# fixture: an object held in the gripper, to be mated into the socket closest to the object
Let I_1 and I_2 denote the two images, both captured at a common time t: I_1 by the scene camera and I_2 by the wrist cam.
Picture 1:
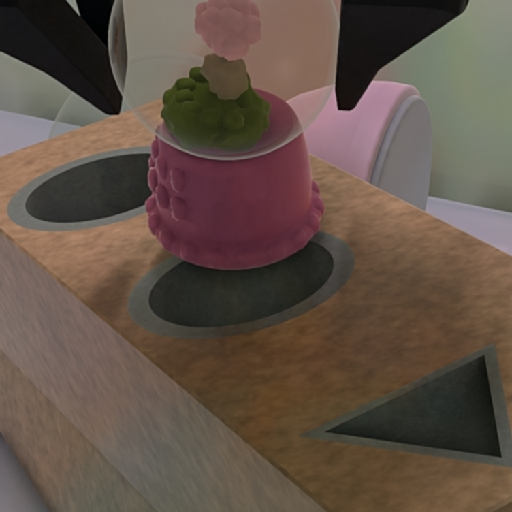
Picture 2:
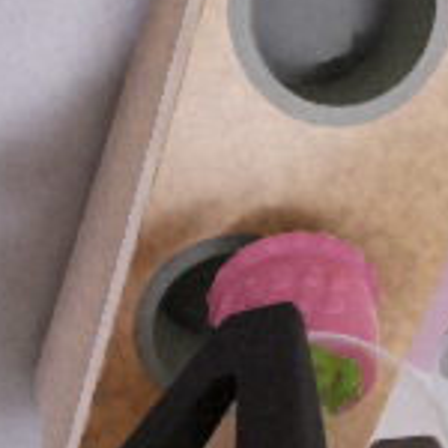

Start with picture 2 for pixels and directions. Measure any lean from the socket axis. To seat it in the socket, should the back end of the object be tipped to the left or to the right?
right
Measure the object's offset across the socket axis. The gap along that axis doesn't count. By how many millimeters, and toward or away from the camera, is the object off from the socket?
7.5 mm toward the camera.
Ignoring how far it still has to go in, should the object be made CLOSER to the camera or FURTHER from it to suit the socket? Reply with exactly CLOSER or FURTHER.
FURTHER
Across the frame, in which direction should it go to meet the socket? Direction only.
left
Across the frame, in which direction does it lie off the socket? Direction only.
right
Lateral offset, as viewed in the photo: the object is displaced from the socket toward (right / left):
Right
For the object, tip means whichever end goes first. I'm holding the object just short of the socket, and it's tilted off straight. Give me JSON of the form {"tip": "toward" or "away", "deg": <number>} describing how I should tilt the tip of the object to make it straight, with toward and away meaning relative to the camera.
{"tip": "away", "deg": 16}
